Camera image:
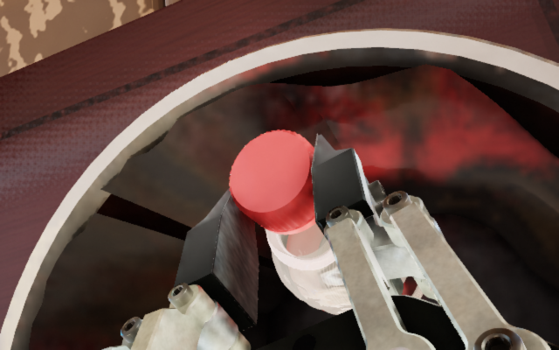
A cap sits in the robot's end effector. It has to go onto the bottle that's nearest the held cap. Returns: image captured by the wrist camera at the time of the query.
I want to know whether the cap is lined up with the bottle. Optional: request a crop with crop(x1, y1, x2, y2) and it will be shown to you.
crop(190, 90, 400, 300)
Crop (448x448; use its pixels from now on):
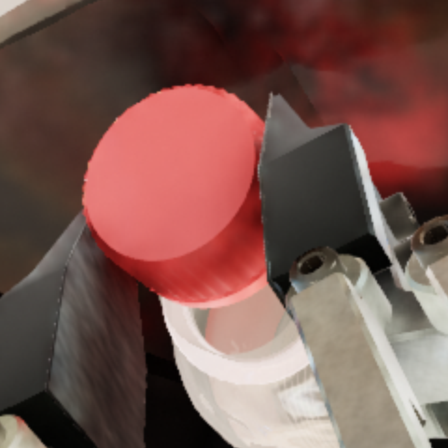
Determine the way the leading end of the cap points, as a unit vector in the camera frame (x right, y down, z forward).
[0.42, 0.39, 0.82]
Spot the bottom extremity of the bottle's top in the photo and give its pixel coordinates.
[251, 384]
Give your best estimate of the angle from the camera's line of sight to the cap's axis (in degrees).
33°
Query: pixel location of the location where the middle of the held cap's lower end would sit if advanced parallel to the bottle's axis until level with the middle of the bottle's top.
[247, 240]
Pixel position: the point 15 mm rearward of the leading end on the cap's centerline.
[174, 178]
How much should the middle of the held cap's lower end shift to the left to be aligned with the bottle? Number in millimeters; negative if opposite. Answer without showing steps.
-0.2
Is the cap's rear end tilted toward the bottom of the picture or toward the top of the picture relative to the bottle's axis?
Up
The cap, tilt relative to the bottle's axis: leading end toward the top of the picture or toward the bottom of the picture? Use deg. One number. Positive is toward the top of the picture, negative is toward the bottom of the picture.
-8
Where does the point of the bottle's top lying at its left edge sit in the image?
[160, 294]
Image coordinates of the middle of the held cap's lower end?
[215, 215]
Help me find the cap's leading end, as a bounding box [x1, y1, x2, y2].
[130, 128, 307, 308]
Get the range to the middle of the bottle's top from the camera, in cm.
18.3 cm
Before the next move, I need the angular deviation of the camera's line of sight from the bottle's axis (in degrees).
20°
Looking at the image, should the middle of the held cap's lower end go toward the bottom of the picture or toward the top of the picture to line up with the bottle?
Down
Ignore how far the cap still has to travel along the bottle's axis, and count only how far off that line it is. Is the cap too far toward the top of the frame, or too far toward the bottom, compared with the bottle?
Too far toward the top
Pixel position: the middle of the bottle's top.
[249, 288]
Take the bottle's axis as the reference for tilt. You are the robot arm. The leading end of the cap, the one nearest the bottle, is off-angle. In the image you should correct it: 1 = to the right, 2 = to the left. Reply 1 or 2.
2
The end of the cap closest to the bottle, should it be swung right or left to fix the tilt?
It should be swung left.
